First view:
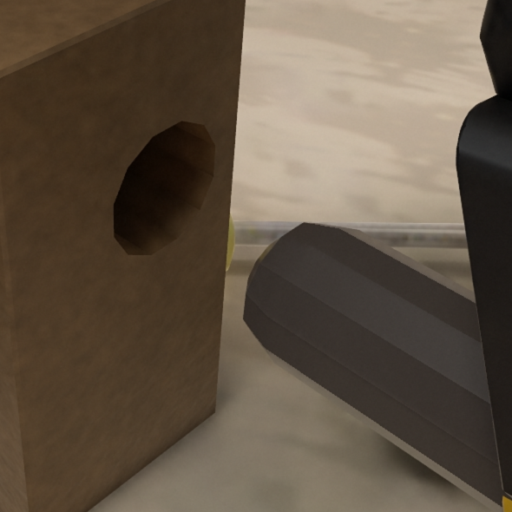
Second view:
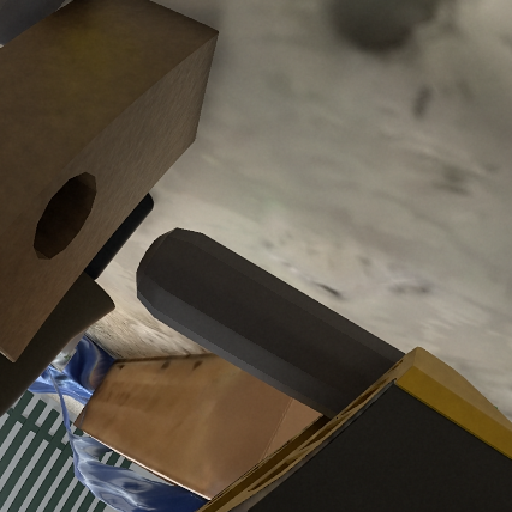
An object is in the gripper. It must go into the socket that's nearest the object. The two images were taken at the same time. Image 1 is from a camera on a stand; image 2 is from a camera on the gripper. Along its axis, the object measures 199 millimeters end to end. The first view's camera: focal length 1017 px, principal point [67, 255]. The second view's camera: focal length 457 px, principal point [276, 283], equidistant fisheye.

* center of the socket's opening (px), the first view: [165, 190]
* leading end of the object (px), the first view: [269, 270]
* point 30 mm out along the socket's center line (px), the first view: [308, 270]
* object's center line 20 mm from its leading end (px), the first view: [377, 333]
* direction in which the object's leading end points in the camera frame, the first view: [-0.67, -0.45, 0.59]
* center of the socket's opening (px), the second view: [66, 216]
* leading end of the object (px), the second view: [148, 256]
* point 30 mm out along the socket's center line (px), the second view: [163, 278]
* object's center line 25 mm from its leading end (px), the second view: [236, 308]
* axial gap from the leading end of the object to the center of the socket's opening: 23.6 mm
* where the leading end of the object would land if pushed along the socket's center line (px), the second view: [74, 210]
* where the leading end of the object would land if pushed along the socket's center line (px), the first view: [161, 207]
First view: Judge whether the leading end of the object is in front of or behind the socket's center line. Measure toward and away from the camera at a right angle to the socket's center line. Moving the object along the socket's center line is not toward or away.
behind
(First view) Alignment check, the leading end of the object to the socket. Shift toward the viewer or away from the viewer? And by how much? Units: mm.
1.5 mm toward
